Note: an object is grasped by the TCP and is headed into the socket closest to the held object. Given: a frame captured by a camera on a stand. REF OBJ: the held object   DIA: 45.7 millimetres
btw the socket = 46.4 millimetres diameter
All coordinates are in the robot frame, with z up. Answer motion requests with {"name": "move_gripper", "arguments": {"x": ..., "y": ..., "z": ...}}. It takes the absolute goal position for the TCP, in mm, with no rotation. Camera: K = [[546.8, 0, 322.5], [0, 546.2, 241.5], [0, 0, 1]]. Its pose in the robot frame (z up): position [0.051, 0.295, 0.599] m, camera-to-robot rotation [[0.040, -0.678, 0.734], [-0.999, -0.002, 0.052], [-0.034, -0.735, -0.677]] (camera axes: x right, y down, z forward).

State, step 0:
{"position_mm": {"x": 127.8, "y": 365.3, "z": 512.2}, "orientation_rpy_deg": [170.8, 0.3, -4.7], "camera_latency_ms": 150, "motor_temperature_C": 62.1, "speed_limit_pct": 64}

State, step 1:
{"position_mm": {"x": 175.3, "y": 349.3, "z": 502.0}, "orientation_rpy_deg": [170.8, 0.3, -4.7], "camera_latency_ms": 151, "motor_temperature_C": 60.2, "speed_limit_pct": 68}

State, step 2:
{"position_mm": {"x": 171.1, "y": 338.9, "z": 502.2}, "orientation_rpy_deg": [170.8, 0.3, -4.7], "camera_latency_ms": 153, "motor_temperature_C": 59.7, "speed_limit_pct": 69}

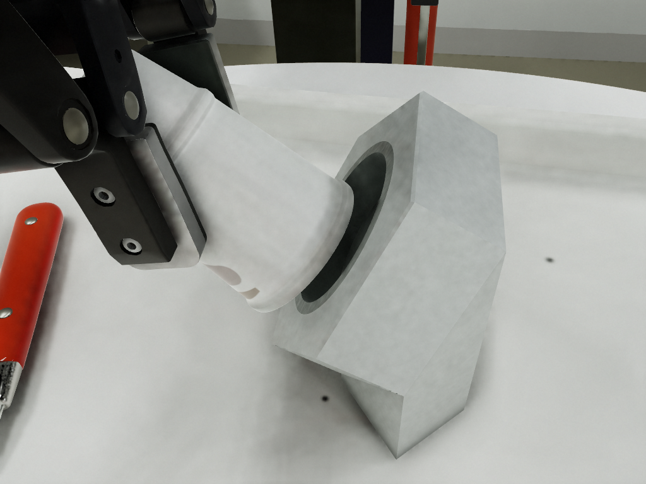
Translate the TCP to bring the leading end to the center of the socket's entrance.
{"name": "move_gripper", "arguments": {"x": 169.4, "y": 327.2, "z": 511.5}}

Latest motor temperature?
59.7 C

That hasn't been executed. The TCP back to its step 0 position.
{"name": "move_gripper", "arguments": {"x": 127.8, "y": 365.3, "z": 512.2}}

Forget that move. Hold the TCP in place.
{"name": "move_gripper", "arguments": {"x": 171.1, "y": 338.9, "z": 502.2}}
